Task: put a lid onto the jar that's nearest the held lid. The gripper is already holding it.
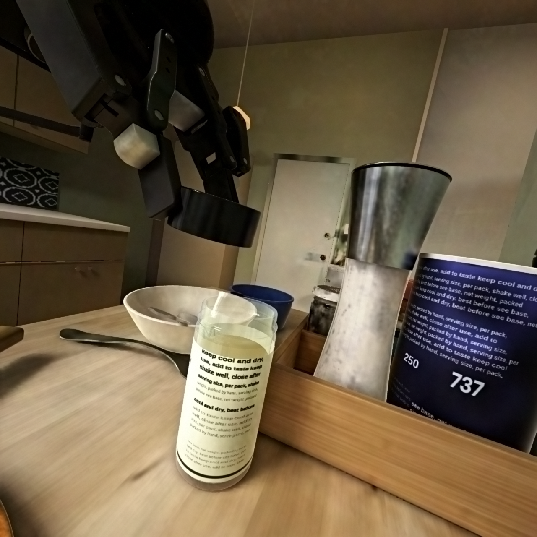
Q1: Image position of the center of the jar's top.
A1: [241, 305]
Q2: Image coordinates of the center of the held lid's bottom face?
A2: [211, 234]
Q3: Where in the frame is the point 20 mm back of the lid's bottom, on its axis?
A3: [220, 200]
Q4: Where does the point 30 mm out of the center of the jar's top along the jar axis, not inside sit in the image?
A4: [250, 255]
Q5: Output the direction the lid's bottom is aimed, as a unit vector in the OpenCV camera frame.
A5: [-0.30, 0.94, 0.18]
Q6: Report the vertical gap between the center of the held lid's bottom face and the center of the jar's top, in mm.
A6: 37.0 mm
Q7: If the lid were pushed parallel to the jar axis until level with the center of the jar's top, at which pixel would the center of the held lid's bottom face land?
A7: [201, 296]
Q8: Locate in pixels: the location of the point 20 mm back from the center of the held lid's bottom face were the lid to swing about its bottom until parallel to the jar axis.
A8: [216, 200]
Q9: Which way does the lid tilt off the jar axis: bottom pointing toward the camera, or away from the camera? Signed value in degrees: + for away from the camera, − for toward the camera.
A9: 5
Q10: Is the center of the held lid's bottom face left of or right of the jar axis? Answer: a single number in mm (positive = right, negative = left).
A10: -23.4
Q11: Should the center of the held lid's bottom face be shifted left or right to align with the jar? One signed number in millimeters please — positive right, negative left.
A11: 23.4
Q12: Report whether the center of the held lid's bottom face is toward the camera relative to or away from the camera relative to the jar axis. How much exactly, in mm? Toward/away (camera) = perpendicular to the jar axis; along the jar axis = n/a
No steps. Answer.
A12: Away, 8.6 mm
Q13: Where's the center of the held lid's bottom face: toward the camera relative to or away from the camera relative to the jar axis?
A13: Away
